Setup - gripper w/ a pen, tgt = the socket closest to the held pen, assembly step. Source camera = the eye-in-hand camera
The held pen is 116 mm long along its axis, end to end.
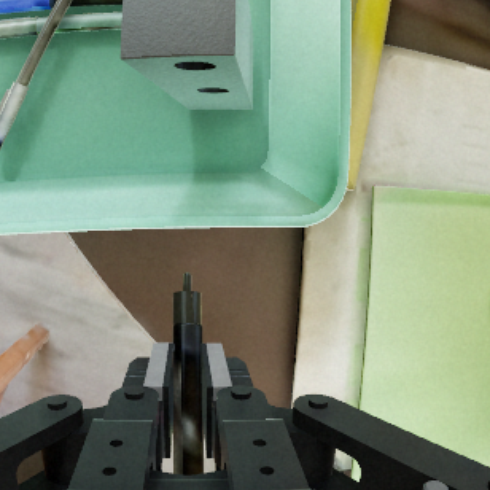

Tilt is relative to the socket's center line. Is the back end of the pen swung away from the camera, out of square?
No
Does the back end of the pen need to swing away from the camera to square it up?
Yes
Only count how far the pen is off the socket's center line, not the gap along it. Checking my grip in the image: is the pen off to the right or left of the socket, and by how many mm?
Left, 2 mm
